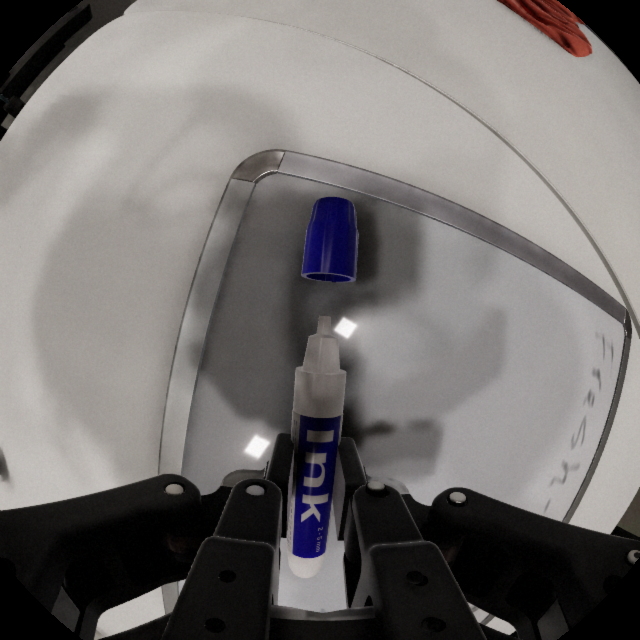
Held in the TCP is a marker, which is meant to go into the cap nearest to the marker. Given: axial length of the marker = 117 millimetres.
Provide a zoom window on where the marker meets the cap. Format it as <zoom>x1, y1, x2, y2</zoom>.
<zoom>260, 260, 440, 440</zoom>
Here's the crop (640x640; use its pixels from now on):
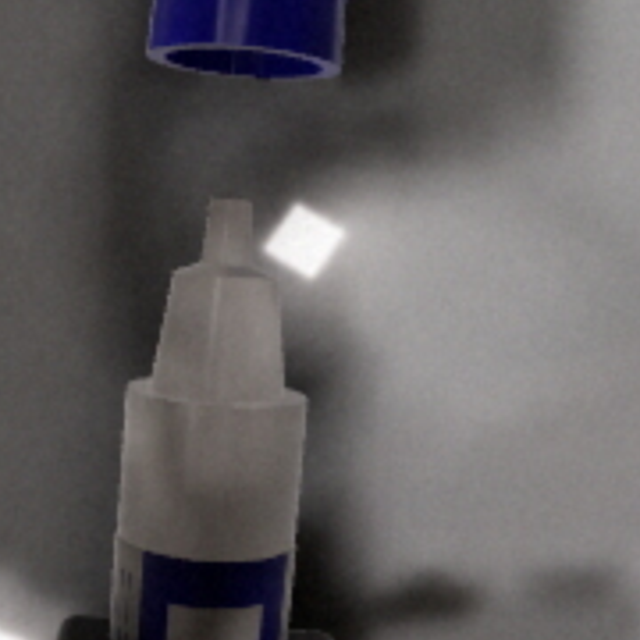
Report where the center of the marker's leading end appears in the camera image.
(231, 200)
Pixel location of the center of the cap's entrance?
(243, 63)
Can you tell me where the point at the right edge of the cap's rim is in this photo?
(322, 70)
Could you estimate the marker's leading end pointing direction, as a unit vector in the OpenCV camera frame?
[0.08, -1.00, 0.03]
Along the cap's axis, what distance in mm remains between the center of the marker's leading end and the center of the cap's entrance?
12.9 mm
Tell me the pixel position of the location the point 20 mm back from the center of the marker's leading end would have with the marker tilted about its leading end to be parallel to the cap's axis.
(213, 406)
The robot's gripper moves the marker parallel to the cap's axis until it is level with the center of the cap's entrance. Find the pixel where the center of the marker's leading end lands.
(243, 67)
